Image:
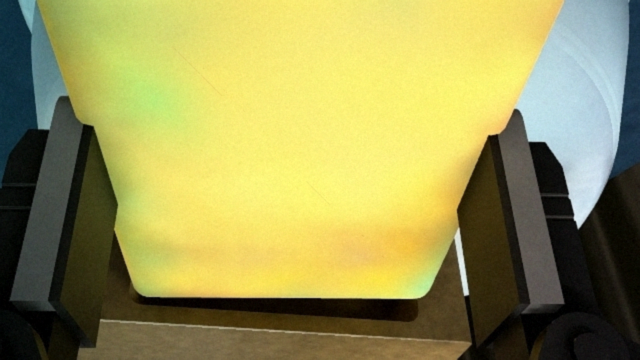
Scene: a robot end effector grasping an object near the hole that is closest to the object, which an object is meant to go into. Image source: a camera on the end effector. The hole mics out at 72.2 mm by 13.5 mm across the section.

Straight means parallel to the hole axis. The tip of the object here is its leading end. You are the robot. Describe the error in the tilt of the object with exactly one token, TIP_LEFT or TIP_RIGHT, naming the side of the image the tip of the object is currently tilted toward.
TIP_RIGHT
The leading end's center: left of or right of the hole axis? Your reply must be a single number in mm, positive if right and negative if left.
0
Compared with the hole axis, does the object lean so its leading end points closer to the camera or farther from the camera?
farther
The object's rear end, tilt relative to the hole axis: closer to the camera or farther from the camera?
closer
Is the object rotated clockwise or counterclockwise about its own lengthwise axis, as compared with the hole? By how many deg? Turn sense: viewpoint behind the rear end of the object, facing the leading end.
1° counterclockwise
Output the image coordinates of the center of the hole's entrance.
(279, 288)
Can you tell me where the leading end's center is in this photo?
(283, 280)
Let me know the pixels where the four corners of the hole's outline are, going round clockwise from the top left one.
(135, 253), (414, 275), (420, 322), (126, 303)
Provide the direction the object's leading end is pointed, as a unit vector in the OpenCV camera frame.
[-0.08, 0.60, 0.80]
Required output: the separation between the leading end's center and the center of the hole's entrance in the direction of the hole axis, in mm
5
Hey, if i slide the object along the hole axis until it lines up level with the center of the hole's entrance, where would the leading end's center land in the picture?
(280, 289)
